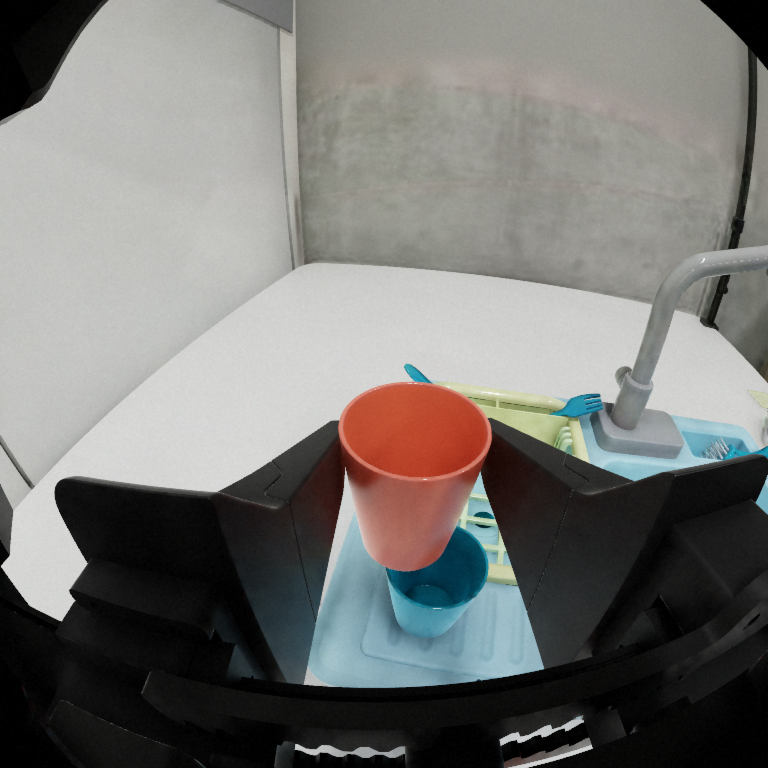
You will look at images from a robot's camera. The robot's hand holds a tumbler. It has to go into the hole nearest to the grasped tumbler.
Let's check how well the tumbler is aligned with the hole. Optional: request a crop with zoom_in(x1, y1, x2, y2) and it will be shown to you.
zoom_in(260, 400, 570, 710)
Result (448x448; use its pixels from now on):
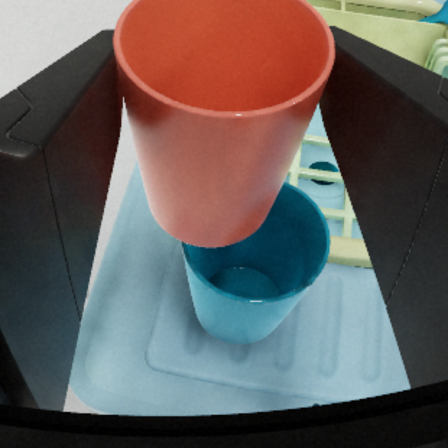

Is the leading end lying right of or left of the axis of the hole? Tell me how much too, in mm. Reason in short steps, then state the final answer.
Leading end at (209, 195), hole at (256, 235)
Gap along the axis ≈ 15.9 mm
Pushed straight in, it lands at (207, 226)
Its miss has a component of 50.6 px left
Scale that way ≈ 3.68 px/mm
Offset = 50.6 / 3.68 = 13.8 mm
Answer: 13.8 mm left

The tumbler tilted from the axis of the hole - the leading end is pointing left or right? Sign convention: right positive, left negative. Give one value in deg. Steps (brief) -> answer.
Leading end at (209, 195)
50 mm back along its center line: (224, 46)
If it were straight, that would be at (219, 47)
The difference has a component of 4.3 px right
At about 5.37 px/mm, that's 4.3 / 5.37 = 0.8 mm
Its top leans asin(0.8 / 50) = 1° that way, so its leading end points left
Answer: -1

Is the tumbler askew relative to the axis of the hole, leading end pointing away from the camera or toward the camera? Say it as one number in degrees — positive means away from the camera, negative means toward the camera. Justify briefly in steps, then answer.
Leading end at (209, 195)
50 mm back along its center line: (224, 46)
If it were straight, that would be at (219, 47)
The difference has a component of 2.3 px away from the camera
At about 3.55 px/mm, that's 2.3 / 3.55 = 0.6 mm
Its top leans asin(0.6 / 50) = 1° that way, so its leading end points toward the camera
Answer: -1
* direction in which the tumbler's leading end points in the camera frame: [-0.02, 0.84, 0.55]
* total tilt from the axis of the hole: 1 degree
